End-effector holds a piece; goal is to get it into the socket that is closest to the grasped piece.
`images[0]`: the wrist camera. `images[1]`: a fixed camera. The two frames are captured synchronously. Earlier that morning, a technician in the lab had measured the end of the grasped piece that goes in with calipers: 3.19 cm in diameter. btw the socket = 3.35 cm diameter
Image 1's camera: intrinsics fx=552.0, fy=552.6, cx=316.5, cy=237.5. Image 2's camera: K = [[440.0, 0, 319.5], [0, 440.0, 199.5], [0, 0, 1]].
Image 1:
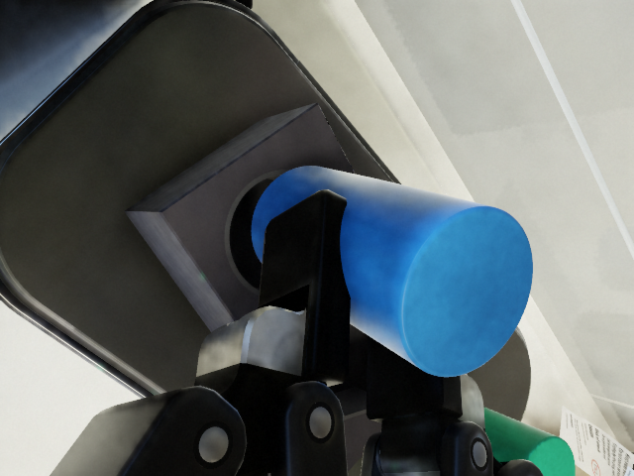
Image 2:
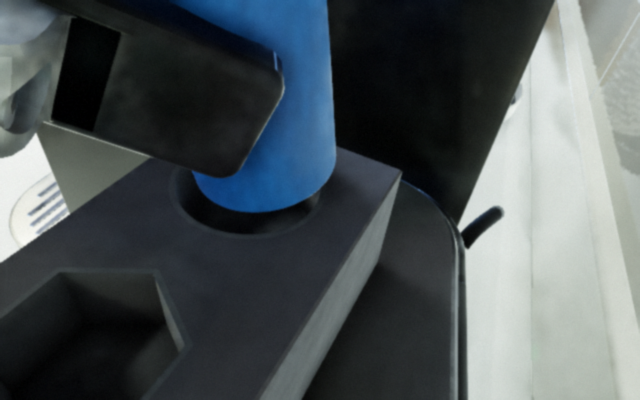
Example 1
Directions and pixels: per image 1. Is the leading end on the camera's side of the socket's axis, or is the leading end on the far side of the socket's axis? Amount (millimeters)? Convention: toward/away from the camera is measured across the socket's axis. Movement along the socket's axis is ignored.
Far side, 1.8 mm

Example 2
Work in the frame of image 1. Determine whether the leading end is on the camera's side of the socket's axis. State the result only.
No

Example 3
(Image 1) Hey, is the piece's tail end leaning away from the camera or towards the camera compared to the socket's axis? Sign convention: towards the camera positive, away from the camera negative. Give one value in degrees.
1

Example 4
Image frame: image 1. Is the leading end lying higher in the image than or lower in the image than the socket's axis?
Higher

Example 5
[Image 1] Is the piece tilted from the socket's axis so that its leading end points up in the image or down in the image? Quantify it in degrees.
Up, 11 degrees
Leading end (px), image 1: (305, 224)
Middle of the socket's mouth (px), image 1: (286, 235)
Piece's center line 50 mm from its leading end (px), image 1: (431, 281)
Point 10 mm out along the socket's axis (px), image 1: (305, 237)
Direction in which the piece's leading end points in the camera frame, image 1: [-0.49, -0.24, 0.84]
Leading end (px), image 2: (266, 161)
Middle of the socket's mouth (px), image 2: (249, 181)
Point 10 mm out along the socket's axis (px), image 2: (248, 146)
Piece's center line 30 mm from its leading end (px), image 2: (234, 31)
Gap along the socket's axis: 6.4 mm
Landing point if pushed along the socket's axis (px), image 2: (265, 183)
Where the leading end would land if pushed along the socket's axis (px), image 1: (293, 223)

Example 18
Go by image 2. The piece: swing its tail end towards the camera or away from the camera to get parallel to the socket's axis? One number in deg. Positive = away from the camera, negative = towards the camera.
3

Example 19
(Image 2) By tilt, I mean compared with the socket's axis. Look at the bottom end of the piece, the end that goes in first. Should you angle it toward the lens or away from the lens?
toward

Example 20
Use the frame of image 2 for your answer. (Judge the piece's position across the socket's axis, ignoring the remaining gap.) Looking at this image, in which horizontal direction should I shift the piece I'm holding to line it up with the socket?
To the left.

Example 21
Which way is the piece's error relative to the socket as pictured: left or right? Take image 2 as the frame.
Right
